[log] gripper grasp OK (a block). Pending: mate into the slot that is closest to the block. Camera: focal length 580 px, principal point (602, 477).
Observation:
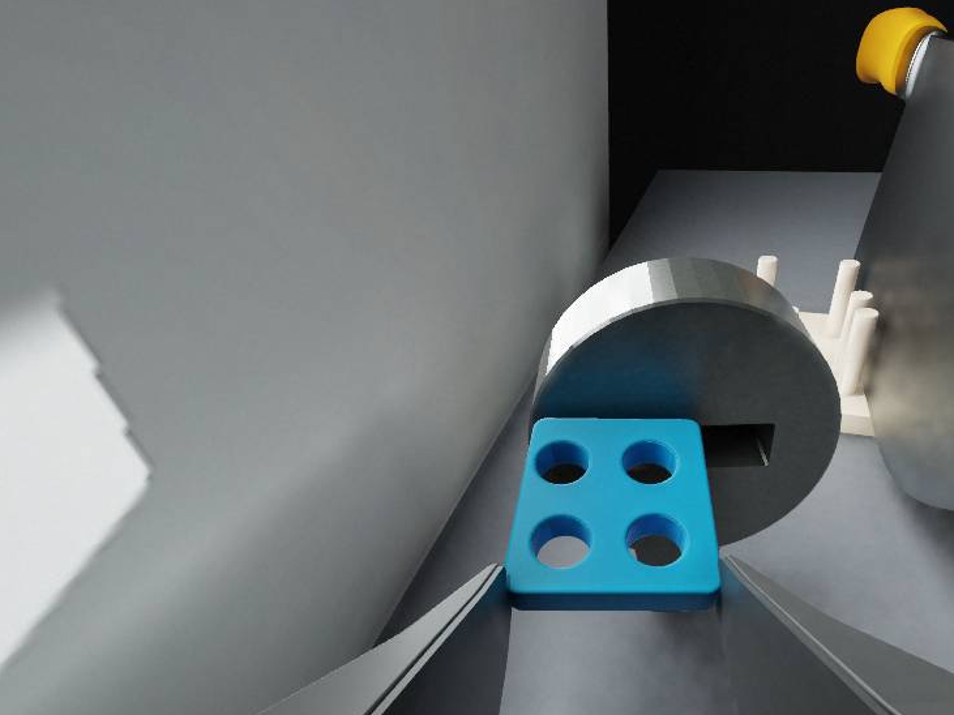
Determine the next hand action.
Tilt the block's back end 3° to the right and 14° nearer to the camera, pivoting on its leading end. Move the block 16.0 mm to the right and 10.1 mm further from the camera. Then push it straight in.
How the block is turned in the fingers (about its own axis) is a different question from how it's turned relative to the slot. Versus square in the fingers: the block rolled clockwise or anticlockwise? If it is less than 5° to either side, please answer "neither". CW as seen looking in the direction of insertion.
neither
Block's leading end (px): (615, 428)
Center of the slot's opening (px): (682, 448)
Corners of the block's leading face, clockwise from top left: (536, 417), (694, 415), (691, 439), (540, 440)
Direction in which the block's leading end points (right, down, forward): [0.02, -0.81, 0.59]
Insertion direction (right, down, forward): [0.00, -0.63, 0.77]
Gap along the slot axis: 2.9 mm
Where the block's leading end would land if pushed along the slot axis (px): (615, 421)
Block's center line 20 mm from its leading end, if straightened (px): (616, 481)
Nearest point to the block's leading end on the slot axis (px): (683, 455)
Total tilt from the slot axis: 15°
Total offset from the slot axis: 18.9 mm
